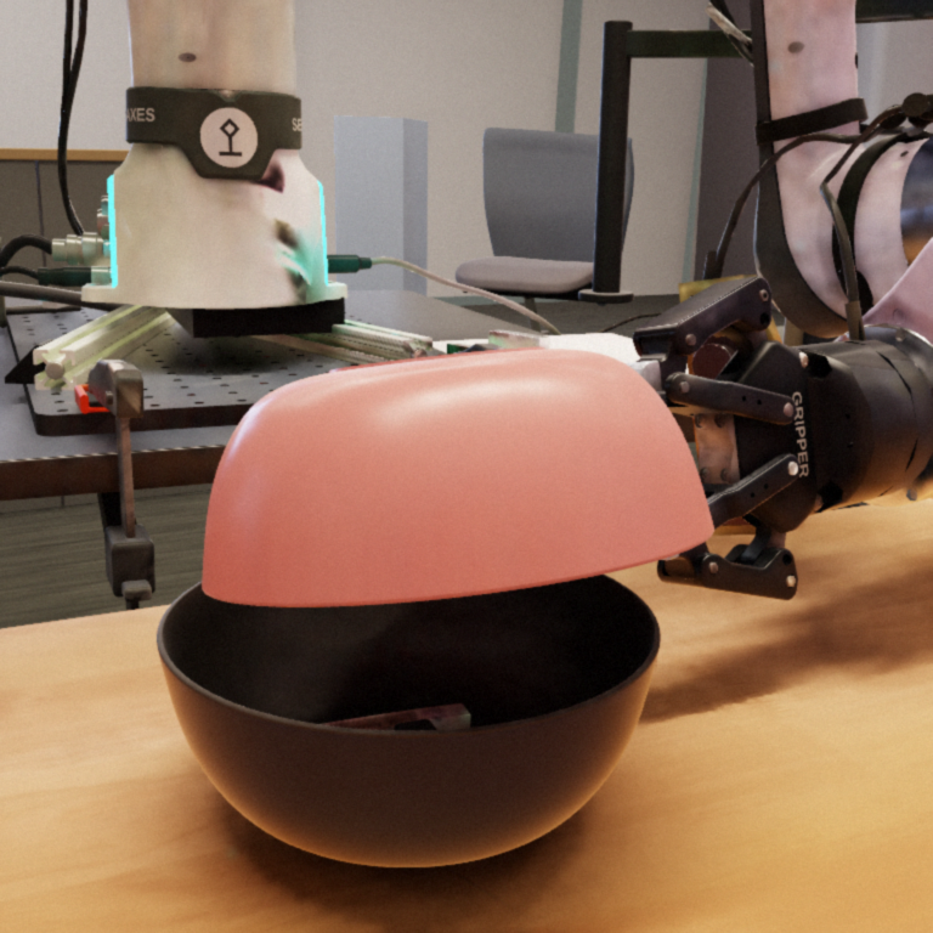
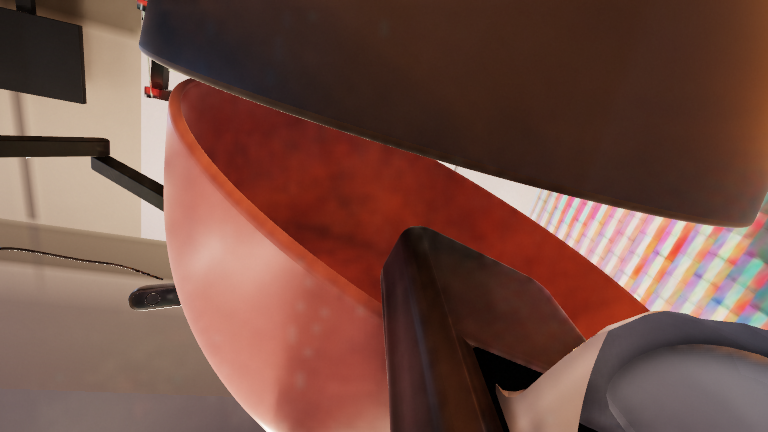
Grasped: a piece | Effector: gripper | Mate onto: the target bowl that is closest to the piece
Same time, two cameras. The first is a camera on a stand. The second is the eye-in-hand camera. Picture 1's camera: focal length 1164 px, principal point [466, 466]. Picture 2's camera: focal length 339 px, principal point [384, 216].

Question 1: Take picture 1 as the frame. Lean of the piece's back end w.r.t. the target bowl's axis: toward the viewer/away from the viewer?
Away
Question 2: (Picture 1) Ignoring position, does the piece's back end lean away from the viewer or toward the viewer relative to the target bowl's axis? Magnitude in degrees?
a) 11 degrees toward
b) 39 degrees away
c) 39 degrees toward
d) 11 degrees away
d
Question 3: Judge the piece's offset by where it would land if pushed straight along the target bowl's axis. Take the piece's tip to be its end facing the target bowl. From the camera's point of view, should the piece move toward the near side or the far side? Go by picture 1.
Toward the far side.
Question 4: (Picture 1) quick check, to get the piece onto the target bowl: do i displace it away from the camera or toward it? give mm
away from the camera, 2.5 mm
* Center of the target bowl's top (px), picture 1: [411, 615]
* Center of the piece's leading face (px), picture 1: [458, 553]
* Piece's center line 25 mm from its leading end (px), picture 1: [450, 480]
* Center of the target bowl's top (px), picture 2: [434, 118]
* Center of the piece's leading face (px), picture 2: [448, 196]
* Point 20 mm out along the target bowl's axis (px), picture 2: [418, 171]
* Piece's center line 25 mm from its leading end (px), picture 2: [413, 252]
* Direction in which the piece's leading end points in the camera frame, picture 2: [0.47, -0.82, -0.32]
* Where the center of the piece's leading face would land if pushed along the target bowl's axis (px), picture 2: [471, 130]
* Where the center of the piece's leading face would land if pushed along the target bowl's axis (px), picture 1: [457, 618]
